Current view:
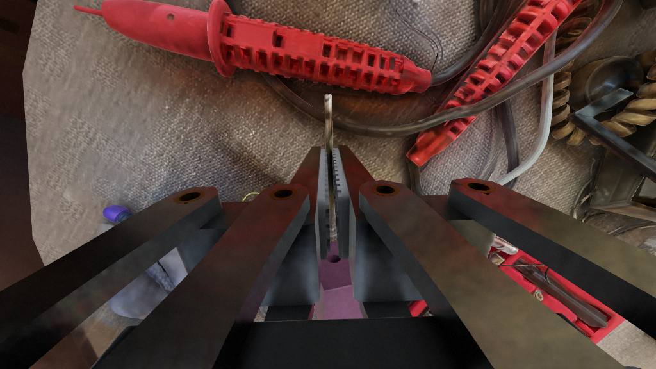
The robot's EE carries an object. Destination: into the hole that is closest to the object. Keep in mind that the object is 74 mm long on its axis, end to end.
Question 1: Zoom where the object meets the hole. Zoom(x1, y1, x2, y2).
zoom(280, 170, 420, 310)
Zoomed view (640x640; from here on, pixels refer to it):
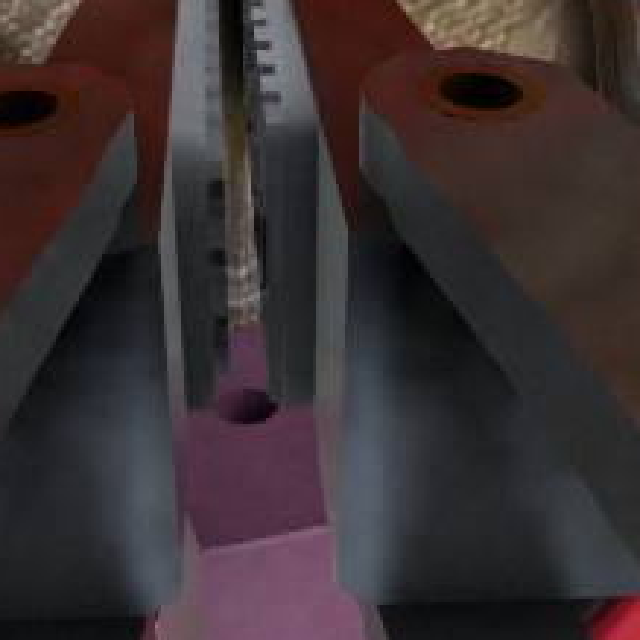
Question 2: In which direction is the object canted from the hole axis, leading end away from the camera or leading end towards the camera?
away
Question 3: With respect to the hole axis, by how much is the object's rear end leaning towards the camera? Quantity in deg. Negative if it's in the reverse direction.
+2
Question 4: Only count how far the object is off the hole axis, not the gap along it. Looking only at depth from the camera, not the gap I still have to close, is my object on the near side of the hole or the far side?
It's on the near side.
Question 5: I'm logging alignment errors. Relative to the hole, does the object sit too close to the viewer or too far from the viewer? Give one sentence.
It sits too close to the viewer.
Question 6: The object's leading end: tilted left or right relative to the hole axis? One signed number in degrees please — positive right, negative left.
0
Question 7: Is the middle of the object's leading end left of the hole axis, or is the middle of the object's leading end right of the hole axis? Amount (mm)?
left, 1 mm
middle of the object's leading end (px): [237, 298]
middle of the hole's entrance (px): [245, 405]
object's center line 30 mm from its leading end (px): [231, 64]
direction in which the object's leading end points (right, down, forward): [0.03, 0.96, 0.26]
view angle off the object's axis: 61°
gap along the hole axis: 20 mm
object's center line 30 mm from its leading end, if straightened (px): [231, 62]
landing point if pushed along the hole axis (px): [241, 443]
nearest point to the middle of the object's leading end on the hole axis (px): [242, 268]
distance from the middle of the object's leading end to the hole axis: 8 mm
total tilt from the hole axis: 2°
